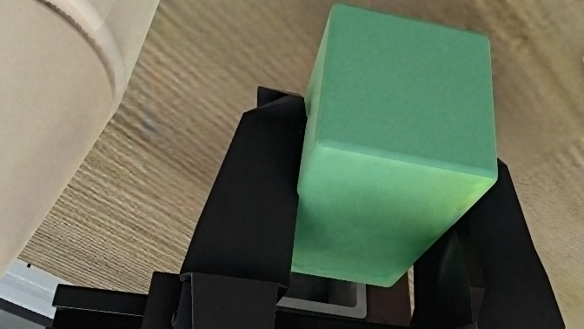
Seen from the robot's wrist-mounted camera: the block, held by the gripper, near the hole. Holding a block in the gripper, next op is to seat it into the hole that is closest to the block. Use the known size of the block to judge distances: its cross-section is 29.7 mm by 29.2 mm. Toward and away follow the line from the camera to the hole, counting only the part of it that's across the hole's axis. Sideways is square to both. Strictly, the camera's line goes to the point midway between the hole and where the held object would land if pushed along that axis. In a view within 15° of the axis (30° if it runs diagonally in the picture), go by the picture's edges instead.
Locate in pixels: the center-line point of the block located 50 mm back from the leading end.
(399, 110)
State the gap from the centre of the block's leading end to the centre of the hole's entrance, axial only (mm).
30.3 mm
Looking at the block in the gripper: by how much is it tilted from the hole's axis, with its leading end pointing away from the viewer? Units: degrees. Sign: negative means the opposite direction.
+13
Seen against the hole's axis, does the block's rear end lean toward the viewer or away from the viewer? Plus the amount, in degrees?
toward, 13°
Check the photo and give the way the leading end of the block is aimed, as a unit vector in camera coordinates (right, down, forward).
[-0.21, 0.49, 0.84]
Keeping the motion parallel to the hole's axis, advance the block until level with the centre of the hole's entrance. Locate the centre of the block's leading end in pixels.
(304, 280)
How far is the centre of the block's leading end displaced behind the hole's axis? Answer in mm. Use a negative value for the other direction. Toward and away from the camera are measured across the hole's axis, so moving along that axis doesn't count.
-8.8
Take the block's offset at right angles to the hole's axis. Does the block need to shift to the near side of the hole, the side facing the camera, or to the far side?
far
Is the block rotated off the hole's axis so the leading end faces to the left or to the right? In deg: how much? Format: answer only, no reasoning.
0°
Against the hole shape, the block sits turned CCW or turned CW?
CW
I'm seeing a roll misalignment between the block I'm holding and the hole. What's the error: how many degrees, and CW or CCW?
2° CW
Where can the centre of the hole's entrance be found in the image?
(307, 251)
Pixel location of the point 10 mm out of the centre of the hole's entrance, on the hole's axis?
(316, 233)
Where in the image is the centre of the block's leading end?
(337, 220)
